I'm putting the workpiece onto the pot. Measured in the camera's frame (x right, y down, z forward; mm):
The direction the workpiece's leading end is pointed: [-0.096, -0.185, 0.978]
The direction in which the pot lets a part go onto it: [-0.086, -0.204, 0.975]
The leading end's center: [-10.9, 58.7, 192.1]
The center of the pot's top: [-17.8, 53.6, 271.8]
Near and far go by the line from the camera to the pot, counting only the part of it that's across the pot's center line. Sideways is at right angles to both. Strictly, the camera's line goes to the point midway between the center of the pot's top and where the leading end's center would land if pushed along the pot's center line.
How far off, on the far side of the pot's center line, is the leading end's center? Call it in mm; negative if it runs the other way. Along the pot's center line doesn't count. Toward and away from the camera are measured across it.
-11
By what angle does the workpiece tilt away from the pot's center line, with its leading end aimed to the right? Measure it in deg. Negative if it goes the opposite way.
-1
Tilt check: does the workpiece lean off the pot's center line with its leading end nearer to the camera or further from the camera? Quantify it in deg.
1° further
